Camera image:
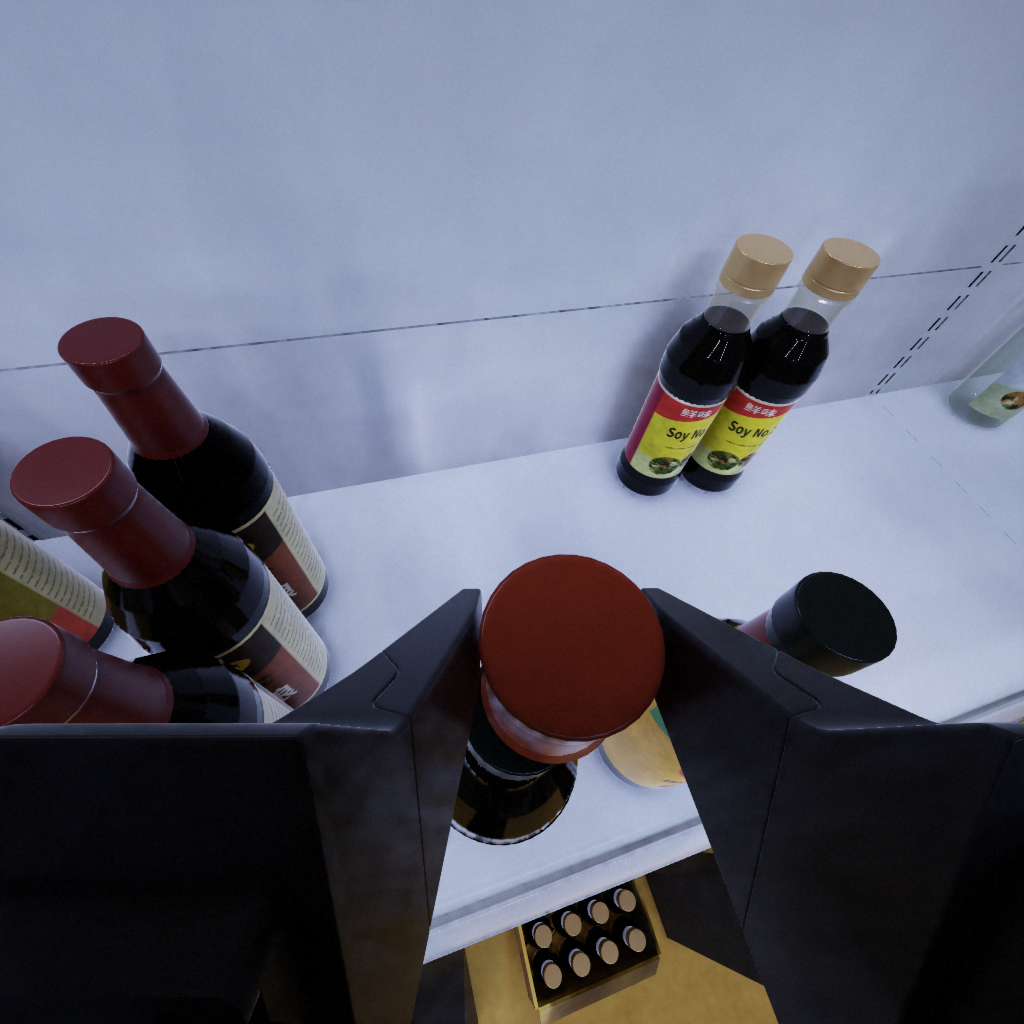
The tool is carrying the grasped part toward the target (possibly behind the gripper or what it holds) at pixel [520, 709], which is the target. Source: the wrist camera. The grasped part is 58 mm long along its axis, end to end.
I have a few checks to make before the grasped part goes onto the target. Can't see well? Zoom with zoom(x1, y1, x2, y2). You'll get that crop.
zoom(410, 540, 700, 830)
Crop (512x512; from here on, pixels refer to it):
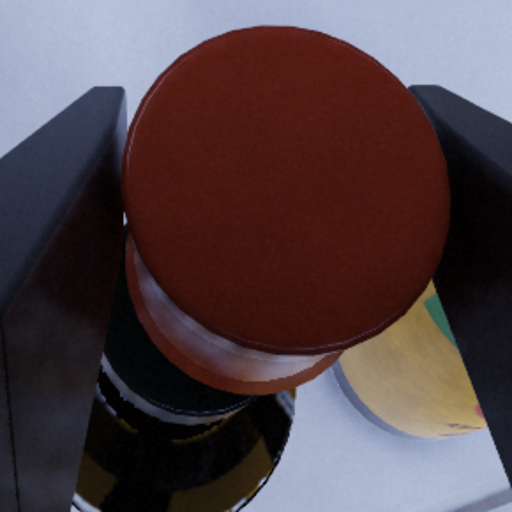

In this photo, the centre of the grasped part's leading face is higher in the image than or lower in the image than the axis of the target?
higher

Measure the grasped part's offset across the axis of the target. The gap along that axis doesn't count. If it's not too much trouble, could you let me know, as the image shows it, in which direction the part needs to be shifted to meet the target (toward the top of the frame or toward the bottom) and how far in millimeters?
Toward the bottom of the frame, 5.0 mm

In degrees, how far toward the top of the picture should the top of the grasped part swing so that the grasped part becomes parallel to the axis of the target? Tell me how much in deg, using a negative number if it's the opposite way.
+5

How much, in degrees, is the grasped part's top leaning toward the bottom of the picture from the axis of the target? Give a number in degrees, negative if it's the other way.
+5

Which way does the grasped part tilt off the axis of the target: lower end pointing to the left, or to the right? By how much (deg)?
5 degrees right
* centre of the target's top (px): (195, 299)
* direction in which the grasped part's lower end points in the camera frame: [0.00, 0.47, 0.88]
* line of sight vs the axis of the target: 13 degrees
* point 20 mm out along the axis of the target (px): (209, 269)

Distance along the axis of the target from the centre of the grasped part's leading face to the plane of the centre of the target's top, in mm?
Hard to tell from nearly end-on: roughly 0 to 12 mm. A side view would settle it.
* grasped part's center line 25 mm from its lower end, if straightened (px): (275, 210)
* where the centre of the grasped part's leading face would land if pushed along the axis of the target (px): (241, 268)
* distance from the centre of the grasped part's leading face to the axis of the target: 9.1 mm
